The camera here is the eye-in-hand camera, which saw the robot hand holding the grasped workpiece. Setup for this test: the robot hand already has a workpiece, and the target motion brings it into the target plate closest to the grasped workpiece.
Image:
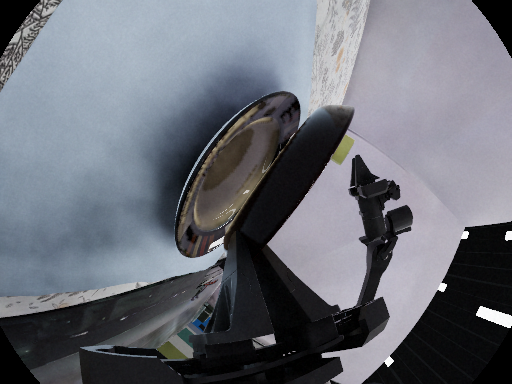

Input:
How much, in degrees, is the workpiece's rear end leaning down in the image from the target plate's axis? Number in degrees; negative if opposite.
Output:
+2.3

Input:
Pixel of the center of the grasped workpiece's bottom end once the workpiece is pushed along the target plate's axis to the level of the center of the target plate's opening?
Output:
[253, 159]

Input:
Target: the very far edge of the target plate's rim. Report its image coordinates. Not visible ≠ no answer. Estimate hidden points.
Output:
[268, 189]

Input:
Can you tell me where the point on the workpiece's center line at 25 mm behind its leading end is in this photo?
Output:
[290, 185]

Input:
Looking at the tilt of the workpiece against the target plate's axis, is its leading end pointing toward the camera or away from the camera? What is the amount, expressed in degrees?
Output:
Toward, 11.8°

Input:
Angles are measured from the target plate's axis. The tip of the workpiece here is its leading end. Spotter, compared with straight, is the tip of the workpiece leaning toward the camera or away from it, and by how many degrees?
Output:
Toward the camera, 11.8°

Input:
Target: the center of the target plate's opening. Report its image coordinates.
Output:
[250, 181]

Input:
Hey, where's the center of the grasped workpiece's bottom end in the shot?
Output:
[270, 171]

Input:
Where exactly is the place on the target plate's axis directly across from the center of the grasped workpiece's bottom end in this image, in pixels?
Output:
[265, 191]

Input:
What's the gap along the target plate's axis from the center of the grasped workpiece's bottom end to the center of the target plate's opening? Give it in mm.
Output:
22 mm

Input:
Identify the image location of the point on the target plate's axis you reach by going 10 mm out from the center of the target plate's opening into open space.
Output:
[257, 185]

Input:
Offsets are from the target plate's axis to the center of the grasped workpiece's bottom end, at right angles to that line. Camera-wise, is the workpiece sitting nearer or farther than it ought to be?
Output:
nearer

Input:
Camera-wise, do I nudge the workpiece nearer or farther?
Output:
farther
